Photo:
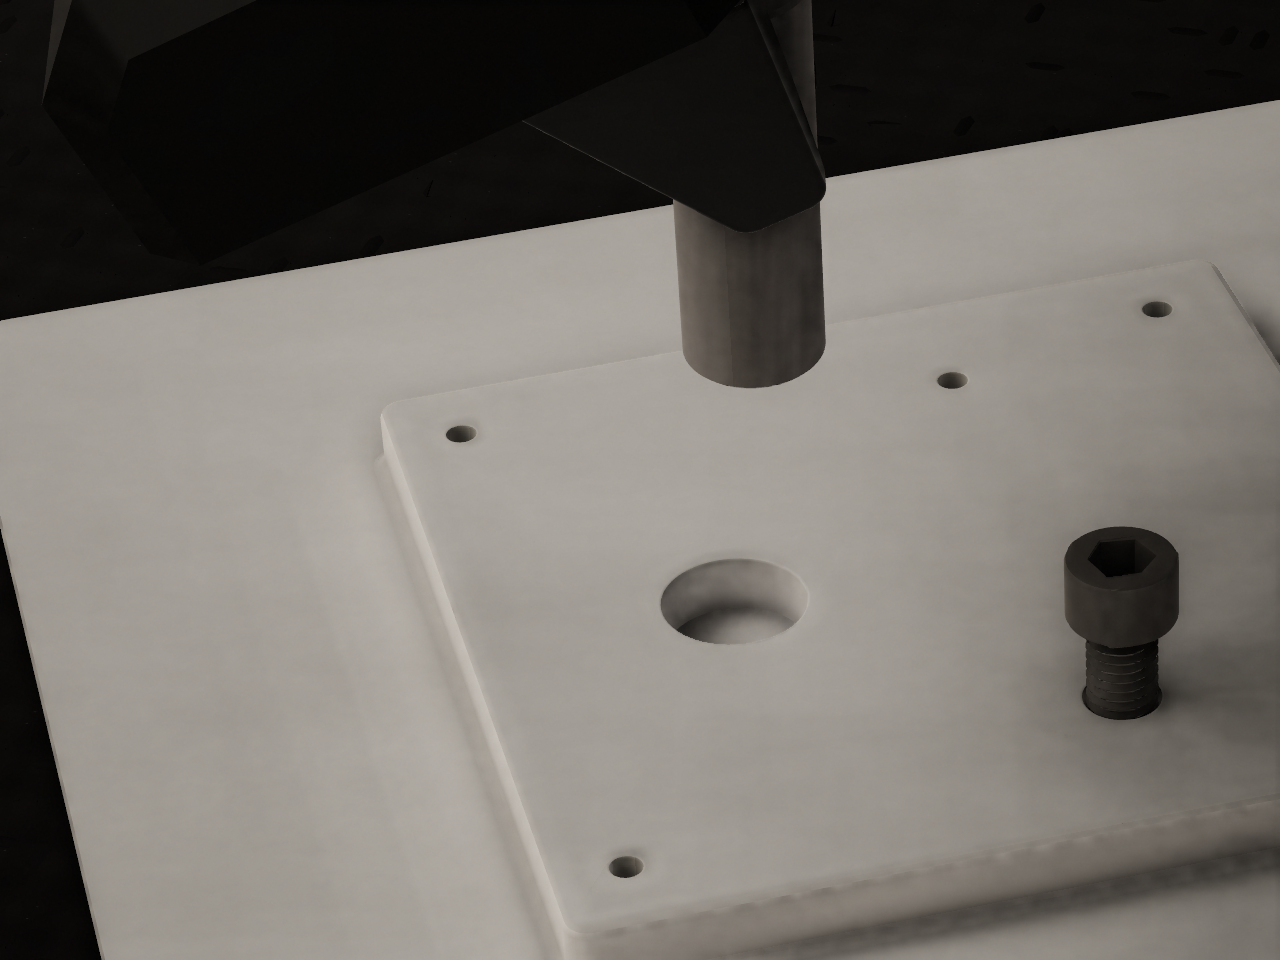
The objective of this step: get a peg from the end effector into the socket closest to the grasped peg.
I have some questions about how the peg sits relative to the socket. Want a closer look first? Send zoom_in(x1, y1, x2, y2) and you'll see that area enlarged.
zoom_in(390, 190, 1160, 960)
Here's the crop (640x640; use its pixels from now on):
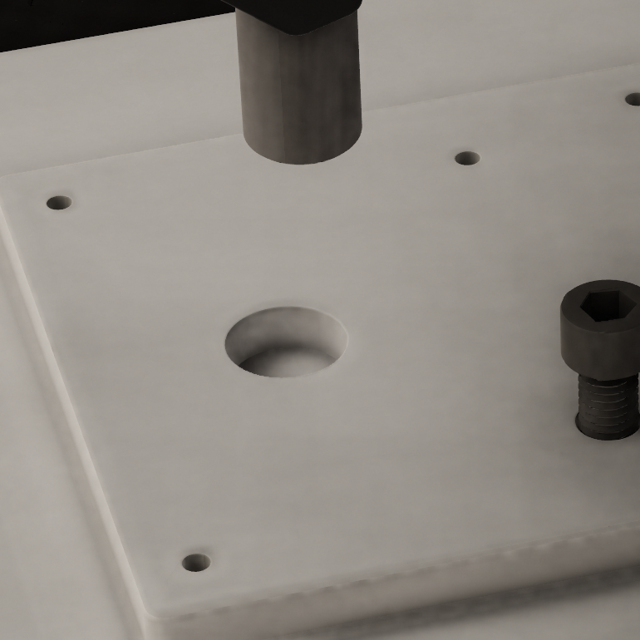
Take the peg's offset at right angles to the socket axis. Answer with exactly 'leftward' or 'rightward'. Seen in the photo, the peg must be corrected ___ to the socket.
leftward
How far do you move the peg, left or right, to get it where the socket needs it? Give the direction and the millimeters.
3.9 mm left
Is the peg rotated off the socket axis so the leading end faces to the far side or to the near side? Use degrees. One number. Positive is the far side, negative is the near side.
4.5
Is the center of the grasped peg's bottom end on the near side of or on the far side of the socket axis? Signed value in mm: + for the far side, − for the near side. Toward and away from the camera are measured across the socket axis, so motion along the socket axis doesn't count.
-6.4
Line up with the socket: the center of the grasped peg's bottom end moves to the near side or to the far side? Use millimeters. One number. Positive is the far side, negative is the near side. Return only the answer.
6.4
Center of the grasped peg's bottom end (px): [302, 130]
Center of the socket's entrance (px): [286, 340]
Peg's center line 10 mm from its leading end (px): [299, 71]
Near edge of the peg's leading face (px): [304, 167]
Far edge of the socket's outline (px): [284, 305]
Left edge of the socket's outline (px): [225, 344]
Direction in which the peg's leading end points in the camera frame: [0.06, 0.78, 0.62]
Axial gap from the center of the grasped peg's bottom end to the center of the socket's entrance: 39.2 mm
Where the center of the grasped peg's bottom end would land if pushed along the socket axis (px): [315, 365]
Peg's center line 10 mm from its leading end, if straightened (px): [299, 68]
